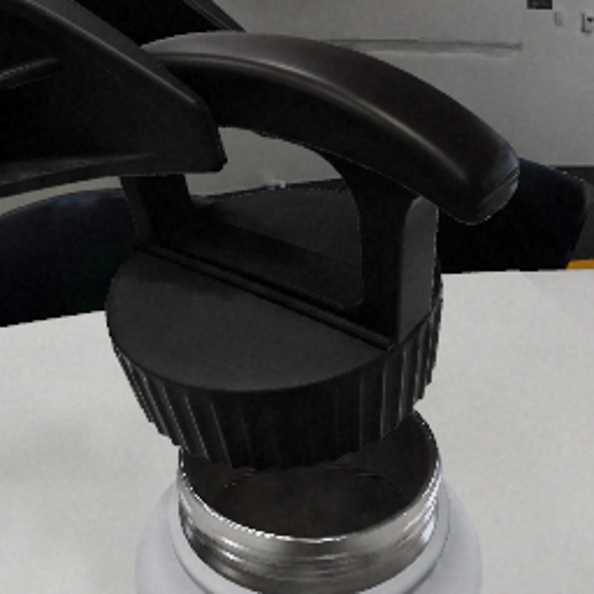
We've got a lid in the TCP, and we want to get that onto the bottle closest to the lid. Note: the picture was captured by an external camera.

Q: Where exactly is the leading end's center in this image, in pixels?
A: (282, 349)
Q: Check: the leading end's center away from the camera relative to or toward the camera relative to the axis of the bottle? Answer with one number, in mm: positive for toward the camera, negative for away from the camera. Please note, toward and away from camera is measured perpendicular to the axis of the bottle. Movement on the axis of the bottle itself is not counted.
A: -15.1
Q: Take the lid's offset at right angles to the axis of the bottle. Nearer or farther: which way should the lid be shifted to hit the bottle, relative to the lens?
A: Nearer
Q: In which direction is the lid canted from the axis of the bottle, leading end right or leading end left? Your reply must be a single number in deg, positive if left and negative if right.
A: -4
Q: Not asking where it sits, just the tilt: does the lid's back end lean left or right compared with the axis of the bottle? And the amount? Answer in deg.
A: left, 4°
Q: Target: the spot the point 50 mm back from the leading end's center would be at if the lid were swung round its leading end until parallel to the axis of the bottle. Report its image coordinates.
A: (267, 125)
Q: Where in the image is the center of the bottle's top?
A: (308, 443)
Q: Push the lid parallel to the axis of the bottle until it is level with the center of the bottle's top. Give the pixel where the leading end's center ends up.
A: (285, 404)
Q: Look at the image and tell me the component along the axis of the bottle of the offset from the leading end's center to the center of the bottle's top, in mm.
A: 15.0 mm
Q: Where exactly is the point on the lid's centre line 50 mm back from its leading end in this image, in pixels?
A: (245, 143)
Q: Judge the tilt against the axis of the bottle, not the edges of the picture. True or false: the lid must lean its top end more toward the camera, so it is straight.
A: False
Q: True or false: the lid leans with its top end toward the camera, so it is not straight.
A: True
